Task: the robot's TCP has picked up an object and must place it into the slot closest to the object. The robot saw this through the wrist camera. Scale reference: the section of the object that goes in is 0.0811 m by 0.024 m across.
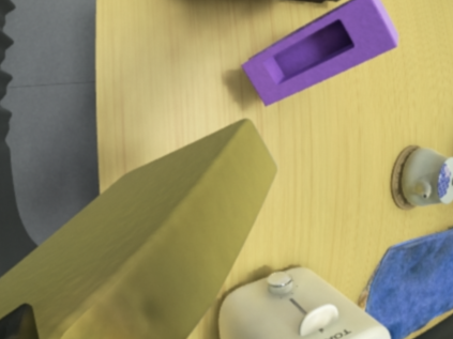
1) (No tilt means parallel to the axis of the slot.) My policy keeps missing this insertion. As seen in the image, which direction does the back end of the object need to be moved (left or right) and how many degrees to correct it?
Left, 9.0 degrees

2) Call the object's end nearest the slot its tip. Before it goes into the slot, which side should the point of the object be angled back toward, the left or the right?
It should be angled back toward the right.

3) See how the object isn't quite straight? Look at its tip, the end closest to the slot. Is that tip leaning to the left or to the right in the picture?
Left

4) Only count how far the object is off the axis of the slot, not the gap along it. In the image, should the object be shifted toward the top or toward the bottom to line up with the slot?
Toward the top

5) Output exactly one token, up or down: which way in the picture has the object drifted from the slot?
down

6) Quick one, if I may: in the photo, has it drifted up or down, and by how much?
Down, 6.7 mm

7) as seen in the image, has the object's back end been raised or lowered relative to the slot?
it's been raised.

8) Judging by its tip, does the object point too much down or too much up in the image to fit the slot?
down

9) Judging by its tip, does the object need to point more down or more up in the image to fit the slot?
up
